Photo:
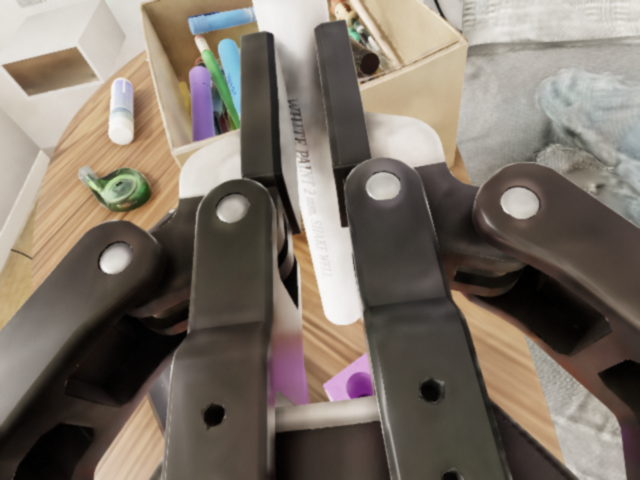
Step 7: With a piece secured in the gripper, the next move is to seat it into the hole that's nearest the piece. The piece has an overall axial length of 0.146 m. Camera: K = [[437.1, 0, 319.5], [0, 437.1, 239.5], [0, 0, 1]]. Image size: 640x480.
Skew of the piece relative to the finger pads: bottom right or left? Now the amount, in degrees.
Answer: 0°
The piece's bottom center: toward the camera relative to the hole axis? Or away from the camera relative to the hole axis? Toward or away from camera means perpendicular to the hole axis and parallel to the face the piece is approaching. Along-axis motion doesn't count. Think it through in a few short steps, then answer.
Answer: Bottom at [344, 310], hole at [361, 387]
Gap along the axis ≈ 75.7 mm
Pushed straight in, it lands at [362, 383]
Its miss has a component of 3.8 px away from the camera
Scale that way ≈ 2.07 px/mm
Offset = 3.8 / 2.07 = 1.8 mm
Answer: Away
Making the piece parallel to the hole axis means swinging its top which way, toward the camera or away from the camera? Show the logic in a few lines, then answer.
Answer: If it were straight, the piece would be seen about 28° from end-on
It's seen about 41° from end-on
Its top leans 41 - 28 = 13° away from the camera, so its bottom points toward the camera
Answer: Toward
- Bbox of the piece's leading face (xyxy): [324, 295, 363, 326]
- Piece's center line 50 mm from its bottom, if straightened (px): [321, 220]
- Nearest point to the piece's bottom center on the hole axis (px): [342, 315]
